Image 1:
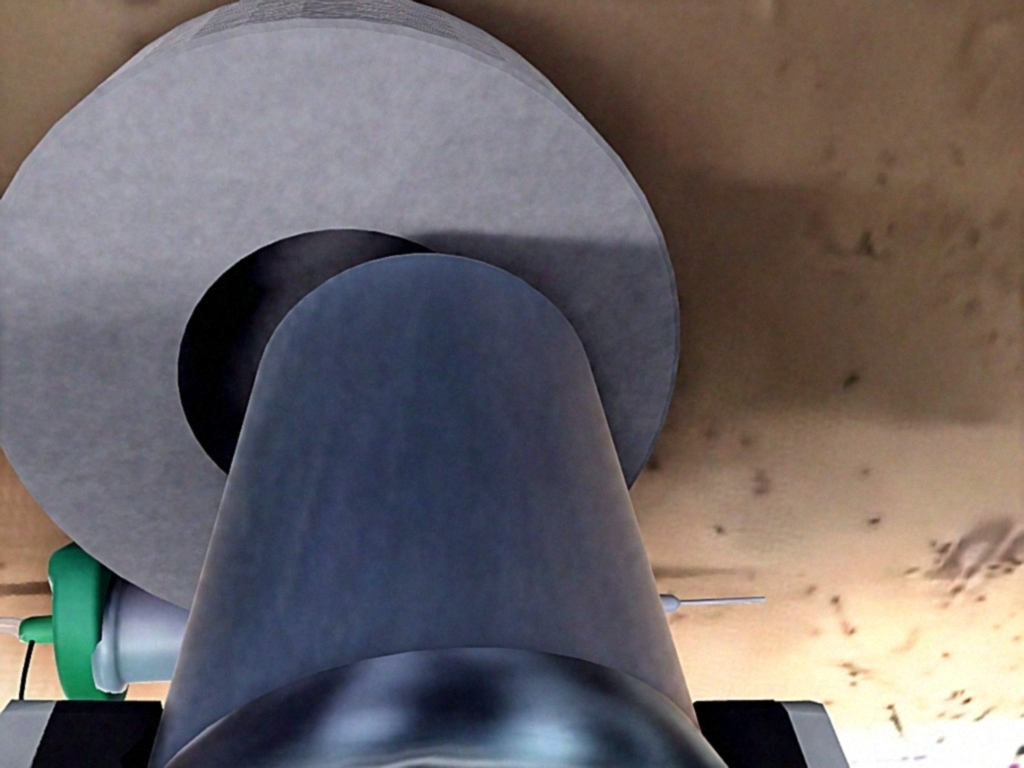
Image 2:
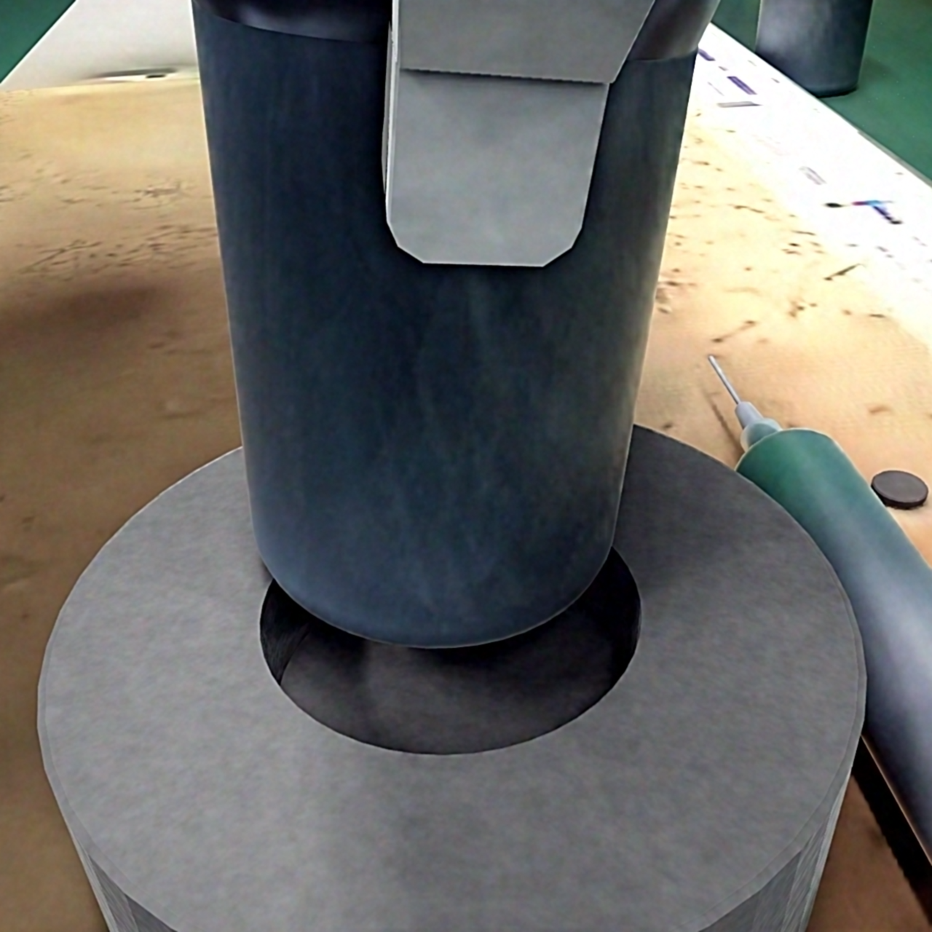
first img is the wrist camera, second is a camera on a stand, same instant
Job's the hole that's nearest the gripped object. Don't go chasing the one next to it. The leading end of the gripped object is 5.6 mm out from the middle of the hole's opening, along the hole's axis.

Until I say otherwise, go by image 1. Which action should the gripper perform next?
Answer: Tilt the gripped object's tail end 4 deg right and 3 deg toward the camera, pivoting on its leading end. Move the gripped object 13.9 mm left. Then guide it straight in.
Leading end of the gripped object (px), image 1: (427, 396)
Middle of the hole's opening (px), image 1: (350, 385)
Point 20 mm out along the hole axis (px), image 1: (349, 444)
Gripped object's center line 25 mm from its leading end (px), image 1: (428, 483)
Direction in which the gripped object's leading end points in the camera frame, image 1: [-0.09, -0.54, 0.83]
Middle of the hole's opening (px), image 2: (450, 602)
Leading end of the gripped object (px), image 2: (433, 522)
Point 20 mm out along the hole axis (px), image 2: (445, 503)
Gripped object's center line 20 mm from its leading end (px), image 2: (436, 426)
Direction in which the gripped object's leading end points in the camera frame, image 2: [-0.04, 0.78, 0.62]
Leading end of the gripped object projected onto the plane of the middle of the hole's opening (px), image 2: (435, 548)
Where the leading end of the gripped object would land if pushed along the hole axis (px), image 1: (424, 381)
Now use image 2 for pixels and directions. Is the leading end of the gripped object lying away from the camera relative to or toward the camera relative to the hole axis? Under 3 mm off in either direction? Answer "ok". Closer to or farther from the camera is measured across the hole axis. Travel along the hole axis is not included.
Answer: Away
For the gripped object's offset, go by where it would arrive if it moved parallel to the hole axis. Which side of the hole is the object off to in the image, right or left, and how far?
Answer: Left, 1.9 mm
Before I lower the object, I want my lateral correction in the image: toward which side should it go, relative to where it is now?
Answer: The right.
